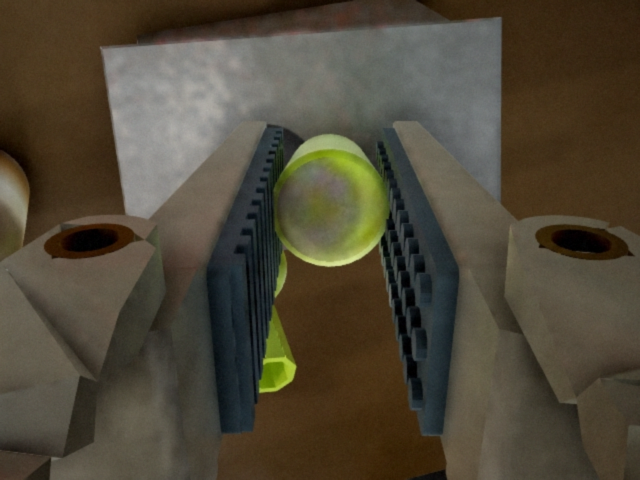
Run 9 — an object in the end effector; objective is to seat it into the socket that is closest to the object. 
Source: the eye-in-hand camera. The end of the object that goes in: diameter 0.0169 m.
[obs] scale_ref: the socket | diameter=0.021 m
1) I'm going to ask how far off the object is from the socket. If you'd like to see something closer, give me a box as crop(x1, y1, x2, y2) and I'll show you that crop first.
crop(140, 0, 490, 350)
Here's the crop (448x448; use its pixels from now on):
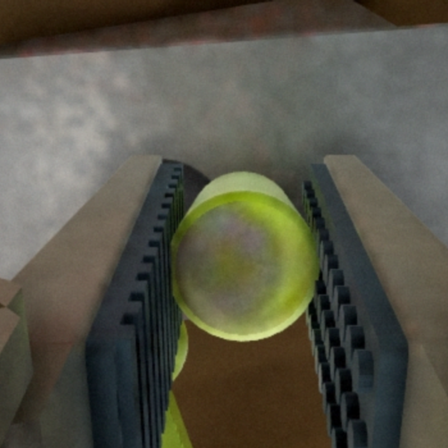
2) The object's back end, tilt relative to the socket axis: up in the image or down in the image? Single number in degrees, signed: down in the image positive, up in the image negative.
1
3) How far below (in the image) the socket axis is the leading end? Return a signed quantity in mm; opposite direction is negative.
0
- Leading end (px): [242, 224]
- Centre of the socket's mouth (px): [162, 225]
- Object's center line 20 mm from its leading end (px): [242, 244]
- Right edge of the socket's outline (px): [228, 225]
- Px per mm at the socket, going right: 6.2
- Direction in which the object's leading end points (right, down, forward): [0.01, -0.25, 0.97]
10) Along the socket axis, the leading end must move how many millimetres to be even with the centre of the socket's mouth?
Unclear when looking along the axis: roughly 0 to 8 mm. A look from the side would help.
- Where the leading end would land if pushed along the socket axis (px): [242, 223]
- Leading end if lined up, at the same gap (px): [162, 226]
